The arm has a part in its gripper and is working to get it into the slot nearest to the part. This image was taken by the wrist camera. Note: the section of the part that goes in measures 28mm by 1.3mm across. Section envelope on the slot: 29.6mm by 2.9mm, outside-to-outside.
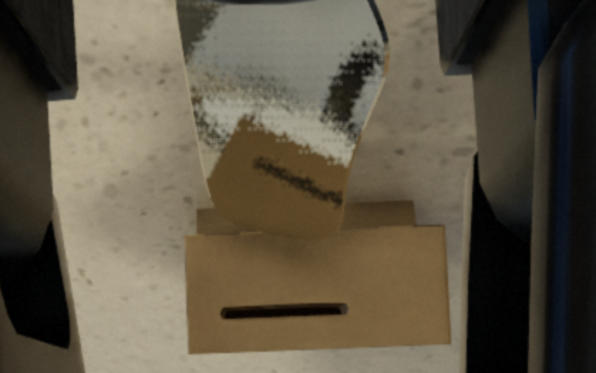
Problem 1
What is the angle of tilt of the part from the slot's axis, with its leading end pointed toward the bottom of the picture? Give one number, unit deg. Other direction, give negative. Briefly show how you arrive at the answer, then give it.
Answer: Leading end at [277, 233]
50 mm back along its center line: [271, 174]
If it were straight, that would be at [279, 207]
The difference has a component of 33.7 px toward the top of the picture
At about 5.39 px/mm, that's 33.7 / 5.39 = 6.3 mm
Its tail end leans asin(6.3 / 50) = 7° that way, so its leading end points toward the bottom of the picture
So: 7
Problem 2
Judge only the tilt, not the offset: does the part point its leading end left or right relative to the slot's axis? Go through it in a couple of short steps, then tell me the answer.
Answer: Leading end at [277, 233]
50 mm back along its center line: [271, 174]
If it were straight, that would be at [279, 207]
The difference has a component of 7.8 px left
At about 5.43 px/mm, that's 7.8 / 5.43 = 1.4 mm
Its tail end leans asin(1.4 / 50) = 2° that way, so its leading end points right
So: Right
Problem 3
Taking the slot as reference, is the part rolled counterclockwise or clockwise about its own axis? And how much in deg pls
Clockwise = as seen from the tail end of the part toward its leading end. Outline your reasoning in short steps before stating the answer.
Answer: Across its leading end, its midline runs from [250, 228] to [304, 239]
Matched to the slot, that would run from [249, 235] to [305, 232]
So it's rolled about 14° clockwise
So: 14° clockwise
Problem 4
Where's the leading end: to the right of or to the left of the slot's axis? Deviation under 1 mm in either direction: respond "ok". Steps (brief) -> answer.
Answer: Leading end at [277, 233], slot at [284, 310]
Gap along the axis ≈ 6.1 mm
Pushed straight in, it lands at [277, 236]
Its miss has a component of 6.7 px left
Scale that way ≈ 4.34 px/mm
Offset = 6.7 / 4.34 = 1.5 mm
So: Left
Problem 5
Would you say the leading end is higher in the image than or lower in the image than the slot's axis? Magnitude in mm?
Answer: 17.1 mm higher
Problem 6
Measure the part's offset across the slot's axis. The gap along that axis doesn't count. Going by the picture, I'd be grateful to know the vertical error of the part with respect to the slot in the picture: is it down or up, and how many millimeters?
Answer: Up, 17.1 mm
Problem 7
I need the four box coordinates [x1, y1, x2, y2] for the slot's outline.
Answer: [219, 302, 348, 319]
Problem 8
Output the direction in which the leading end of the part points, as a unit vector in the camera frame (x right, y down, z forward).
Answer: [0.05, 0.20, 0.98]
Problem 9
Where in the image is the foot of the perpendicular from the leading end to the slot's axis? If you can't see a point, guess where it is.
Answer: [284, 309]
